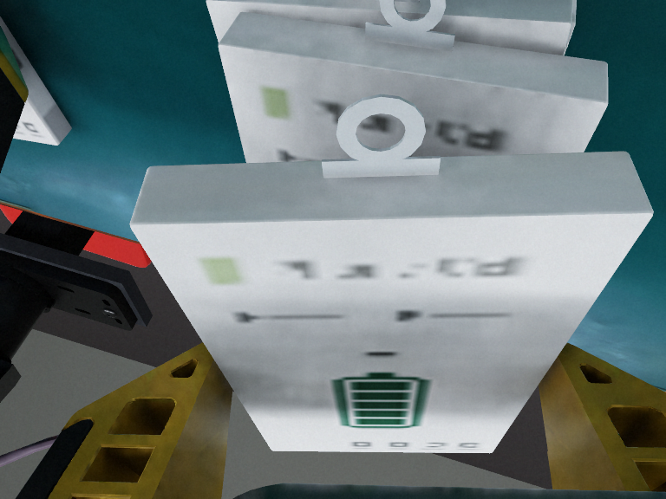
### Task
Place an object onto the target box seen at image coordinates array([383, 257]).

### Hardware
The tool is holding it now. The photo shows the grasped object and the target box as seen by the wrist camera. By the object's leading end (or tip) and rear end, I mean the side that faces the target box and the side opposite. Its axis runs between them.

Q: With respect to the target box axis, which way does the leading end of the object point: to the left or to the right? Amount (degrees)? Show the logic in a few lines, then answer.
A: Leading end at [379, 336]
10 mm back along its center line: [380, 372]
If it were straight, that would be at [370, 371]
The difference has a component of 9.9 px to the right
At about 3.97 px/mm, that's 9.9 / 3.97 = 2.5 mm
Its rear end leans asin(2.5 / 10) = 14° that way, so its leading end points to the left
Answer: 14 degrees left

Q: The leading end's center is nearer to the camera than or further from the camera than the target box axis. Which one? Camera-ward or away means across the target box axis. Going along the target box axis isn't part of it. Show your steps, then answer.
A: Leading end at [379, 336], target box at [383, 257]
Gap along the axis ≈ 27.0 mm
Pushed straight on, it lands at [400, 254]
Its miss has a component of 7.2 px nearer to the camera
Scale that way ≈ 1.86 px/mm
Offset = 7.2 / 1.86 = 3.9 mm
Answer: nearer

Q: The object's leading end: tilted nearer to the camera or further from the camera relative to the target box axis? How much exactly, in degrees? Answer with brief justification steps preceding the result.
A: Leading end at [379, 336]
10 mm back along its center line: [380, 372]
If it were straight, that would be at [370, 371]
The difference has a component of 0.5 px nearer to the camera
At about 1.44 px/mm, that's 0.5 / 1.44 = 0.3 mm
Its rear end leans asin(0.3 / 10) = 2° that way, so its leading end points further from the camera
Answer: 2 degrees further

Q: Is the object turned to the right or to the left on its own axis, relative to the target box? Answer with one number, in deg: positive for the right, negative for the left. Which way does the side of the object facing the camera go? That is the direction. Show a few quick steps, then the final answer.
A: Across its leading end, its midline runs from [234, 337] to [530, 335]
Matched to the target box, that would run from [233, 334] to [528, 338]
So it's rolled about 2° to the left
Answer: -2

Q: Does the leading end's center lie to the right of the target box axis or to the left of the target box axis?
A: right

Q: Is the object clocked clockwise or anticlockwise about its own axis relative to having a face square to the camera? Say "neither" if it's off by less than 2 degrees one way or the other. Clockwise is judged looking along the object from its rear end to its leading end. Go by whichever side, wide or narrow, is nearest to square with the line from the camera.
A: neither

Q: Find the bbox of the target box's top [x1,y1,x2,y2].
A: [213, 42, 612, 372]

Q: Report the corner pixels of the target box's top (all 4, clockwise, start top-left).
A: [213, 42], [612, 102], [473, 372], [284, 324]

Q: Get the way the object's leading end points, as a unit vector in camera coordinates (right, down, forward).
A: [0.03, -0.82, 0.58]

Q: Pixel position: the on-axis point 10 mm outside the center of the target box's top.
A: [375, 285]
